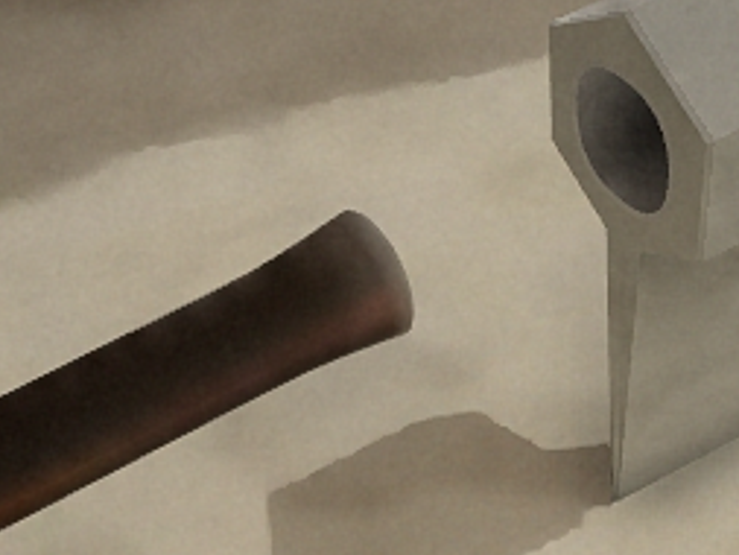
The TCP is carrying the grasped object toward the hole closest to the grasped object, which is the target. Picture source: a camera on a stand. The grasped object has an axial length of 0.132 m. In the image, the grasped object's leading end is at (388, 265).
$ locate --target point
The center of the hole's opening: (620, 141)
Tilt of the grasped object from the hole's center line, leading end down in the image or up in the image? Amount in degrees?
1° up
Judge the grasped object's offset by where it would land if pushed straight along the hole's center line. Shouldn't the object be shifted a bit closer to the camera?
No
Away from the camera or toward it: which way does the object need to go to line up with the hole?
away
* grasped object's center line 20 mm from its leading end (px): (185, 369)
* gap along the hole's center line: 0.025 m
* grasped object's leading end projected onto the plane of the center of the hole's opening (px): (631, 148)
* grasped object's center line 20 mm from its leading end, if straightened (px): (182, 364)
